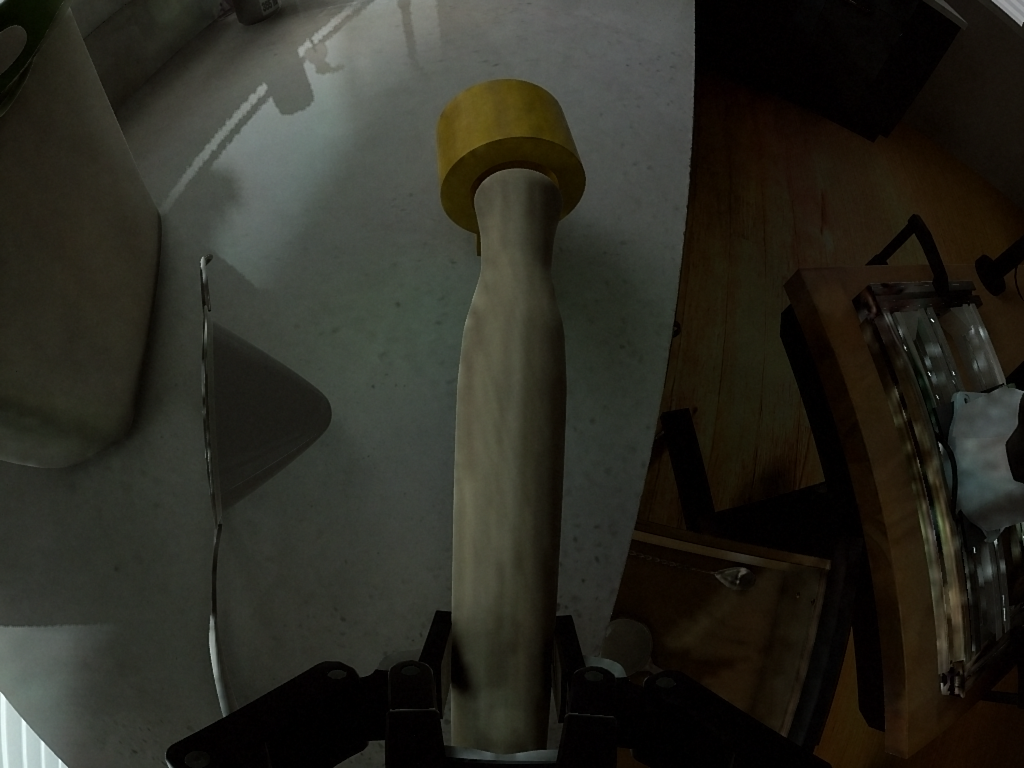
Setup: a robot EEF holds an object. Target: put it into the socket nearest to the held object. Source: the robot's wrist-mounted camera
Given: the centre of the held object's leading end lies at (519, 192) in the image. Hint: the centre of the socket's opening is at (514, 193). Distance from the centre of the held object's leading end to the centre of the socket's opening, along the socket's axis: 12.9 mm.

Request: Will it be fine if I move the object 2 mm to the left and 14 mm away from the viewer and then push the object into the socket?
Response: Not yet. Tilt the object's back end 11 deg to the right and 3 deg toward the viewer, pivoting on its leading end. Then make that move, and slide it straight in.
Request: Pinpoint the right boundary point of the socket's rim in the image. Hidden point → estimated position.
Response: (558, 185)
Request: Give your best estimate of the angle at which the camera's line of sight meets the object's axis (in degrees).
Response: 50
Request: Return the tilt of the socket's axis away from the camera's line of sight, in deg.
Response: 47
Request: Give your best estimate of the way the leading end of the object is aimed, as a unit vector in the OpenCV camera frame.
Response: [0.03, -0.96, 0.28]
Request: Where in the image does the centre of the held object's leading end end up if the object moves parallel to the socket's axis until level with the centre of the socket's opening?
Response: (514, 172)
